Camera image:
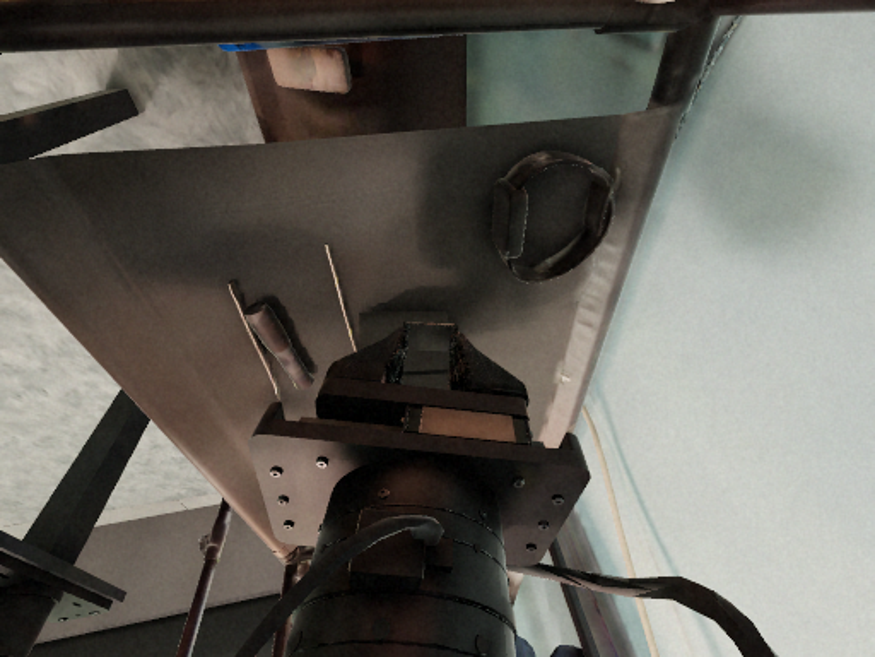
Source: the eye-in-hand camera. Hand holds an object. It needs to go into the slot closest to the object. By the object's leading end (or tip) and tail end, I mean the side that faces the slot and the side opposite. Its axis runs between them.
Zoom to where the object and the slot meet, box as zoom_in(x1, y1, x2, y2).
zoom_in(360, 300, 540, 480)
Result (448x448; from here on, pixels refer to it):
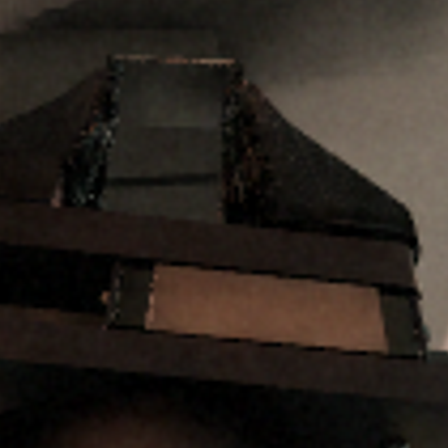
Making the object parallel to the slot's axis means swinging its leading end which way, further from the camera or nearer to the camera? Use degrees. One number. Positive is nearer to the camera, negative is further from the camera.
0
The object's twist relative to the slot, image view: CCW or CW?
CW
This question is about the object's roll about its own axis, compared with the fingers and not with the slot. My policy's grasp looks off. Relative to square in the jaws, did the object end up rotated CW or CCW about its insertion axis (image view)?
CCW
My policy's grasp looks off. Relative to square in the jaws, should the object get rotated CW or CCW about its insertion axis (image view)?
CW
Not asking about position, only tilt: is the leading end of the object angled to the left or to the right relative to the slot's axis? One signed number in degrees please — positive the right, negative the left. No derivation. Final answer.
0
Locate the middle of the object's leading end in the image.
(169, 125)
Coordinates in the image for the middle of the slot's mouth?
(163, 180)
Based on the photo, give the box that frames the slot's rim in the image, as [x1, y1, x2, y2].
[98, 172, 228, 189]
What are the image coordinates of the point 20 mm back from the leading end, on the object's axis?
(177, 58)
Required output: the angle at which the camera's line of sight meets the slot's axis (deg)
44°
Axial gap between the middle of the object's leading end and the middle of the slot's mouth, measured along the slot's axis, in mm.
18.8 mm
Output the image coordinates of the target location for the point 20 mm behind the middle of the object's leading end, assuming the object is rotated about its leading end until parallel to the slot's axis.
(178, 59)
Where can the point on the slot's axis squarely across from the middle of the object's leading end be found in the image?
(171, 124)
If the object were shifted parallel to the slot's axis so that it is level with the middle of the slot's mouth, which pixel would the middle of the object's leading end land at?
(162, 181)
